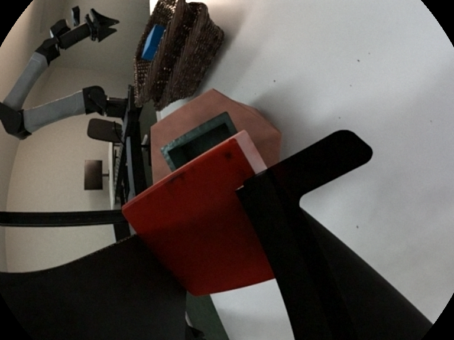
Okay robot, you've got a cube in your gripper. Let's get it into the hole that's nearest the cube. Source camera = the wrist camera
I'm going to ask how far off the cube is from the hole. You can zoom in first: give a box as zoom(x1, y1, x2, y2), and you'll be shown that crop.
zoom(100, 40, 350, 290)
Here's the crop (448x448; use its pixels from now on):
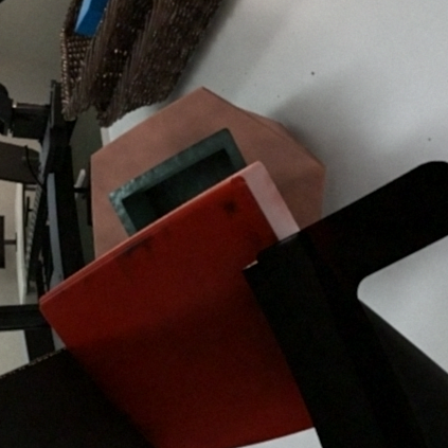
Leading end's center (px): (231, 268)
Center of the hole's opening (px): (196, 227)
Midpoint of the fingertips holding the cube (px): (214, 292)
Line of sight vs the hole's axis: 20 degrees
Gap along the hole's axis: 29.0 mm
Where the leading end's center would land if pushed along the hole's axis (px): (241, 242)

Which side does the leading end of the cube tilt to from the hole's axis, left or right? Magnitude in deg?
0 degrees

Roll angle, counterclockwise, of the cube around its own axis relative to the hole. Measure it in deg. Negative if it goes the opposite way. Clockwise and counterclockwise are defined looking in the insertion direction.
4

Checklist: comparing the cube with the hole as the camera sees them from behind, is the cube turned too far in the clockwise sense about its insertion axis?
No

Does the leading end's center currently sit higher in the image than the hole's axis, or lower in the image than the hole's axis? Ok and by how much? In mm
Lower, 5.4 mm

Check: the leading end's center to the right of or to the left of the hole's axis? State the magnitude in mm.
Right, 18.7 mm
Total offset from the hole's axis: 19.4 mm
